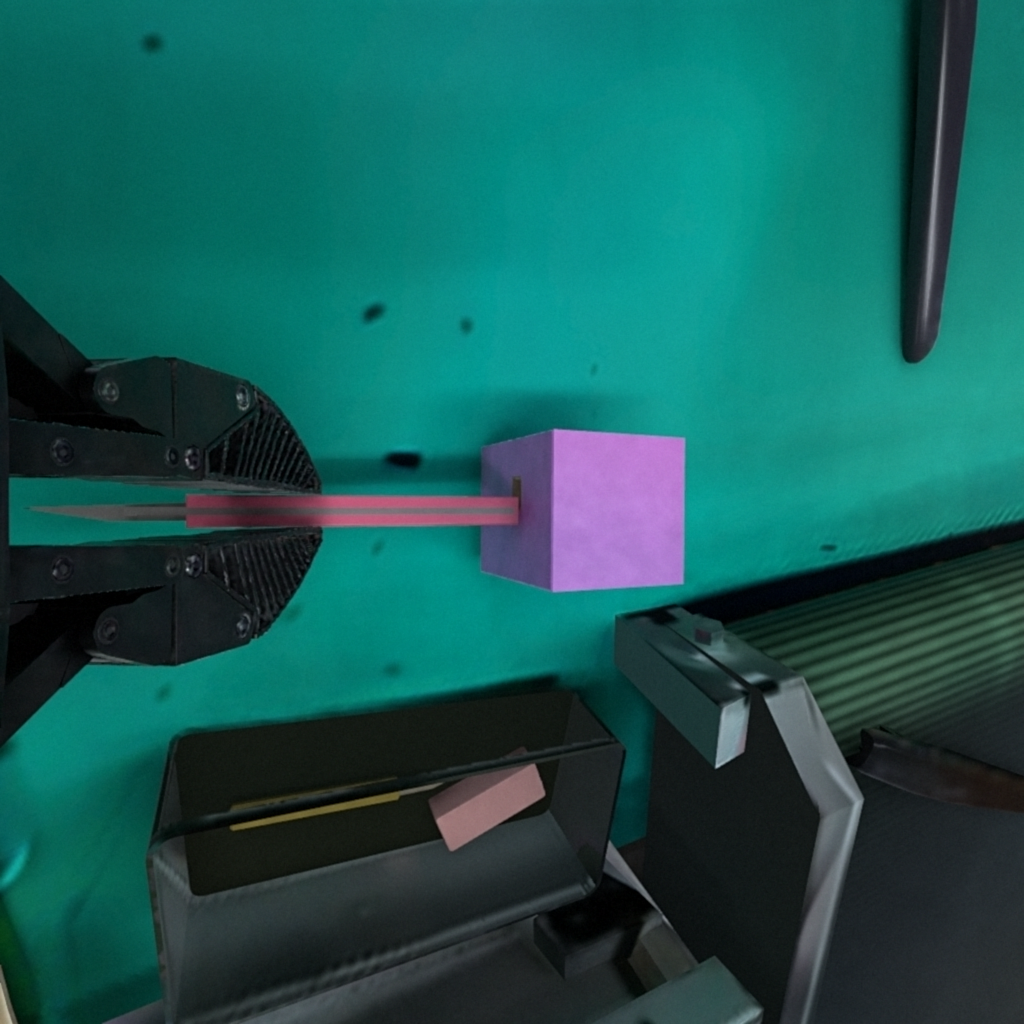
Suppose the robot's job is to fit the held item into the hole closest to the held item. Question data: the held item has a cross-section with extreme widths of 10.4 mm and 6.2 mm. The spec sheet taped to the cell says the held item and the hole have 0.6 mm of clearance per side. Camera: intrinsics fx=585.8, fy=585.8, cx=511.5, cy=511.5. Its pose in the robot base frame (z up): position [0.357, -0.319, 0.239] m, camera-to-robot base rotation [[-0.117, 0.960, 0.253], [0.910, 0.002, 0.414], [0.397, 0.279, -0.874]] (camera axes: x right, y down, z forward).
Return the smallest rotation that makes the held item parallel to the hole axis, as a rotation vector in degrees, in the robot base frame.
[-3, 0, -1]
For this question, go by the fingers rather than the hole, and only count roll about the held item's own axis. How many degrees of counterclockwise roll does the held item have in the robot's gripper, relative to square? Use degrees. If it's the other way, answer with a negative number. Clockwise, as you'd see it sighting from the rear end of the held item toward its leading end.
-1
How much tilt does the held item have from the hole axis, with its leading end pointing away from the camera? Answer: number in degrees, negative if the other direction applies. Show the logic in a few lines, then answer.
If it were straight, the held item would be seen about 65° from end-on
It's seen about 68° from end-on
Its rear end leans 68 - 65 = 3° away from the camera, so its leading end points towards the camera
Answer: -3
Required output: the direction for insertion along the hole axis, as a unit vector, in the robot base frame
[0.00, 1.00, 0.00]
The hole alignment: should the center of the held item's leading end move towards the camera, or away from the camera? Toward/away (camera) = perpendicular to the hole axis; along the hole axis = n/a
Away
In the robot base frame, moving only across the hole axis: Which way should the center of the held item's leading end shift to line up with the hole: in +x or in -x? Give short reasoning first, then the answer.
Move down in the image ≈ -6.4 mm, along [0.97, 0.00, 0.26]
Move away from the camera ≈ 2.4 mm, along [0.26, 0.00, -0.97]
x: -6.4 × 0.97 + 2.4 × 0.26 = -5.6 mm
Answer: -x
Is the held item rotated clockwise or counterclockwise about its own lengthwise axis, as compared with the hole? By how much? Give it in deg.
1° clockwise
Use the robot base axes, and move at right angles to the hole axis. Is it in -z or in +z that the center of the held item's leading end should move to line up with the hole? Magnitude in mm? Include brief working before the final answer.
Move down in the image ≈ -6.4 mm, along [0.97, 0.00, 0.26]
Move away from the camera ≈ 2.4 mm, along [0.26, 0.00, -0.97]
z: -6.4 × 0.26 + 2.4 × -0.97 = -4.0 mm
Answer: 4.0 mm -z
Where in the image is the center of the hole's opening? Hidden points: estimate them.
[516, 493]
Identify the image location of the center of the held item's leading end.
[516, 510]
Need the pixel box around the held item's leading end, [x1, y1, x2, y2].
[513, 496, 519, 524]
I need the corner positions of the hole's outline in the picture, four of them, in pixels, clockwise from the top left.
[512, 479], [521, 478], [520, 509], [512, 509]
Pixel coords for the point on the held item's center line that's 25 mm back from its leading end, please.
[452, 510]
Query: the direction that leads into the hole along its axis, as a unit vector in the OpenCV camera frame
[0.91, 0.00, 0.41]
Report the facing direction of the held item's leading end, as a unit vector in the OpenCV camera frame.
[0.93, 0.00, 0.36]
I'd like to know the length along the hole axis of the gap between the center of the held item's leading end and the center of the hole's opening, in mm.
1.3
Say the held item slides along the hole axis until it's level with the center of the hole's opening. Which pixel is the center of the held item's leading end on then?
[519, 510]
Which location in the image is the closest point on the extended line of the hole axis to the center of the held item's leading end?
[513, 493]
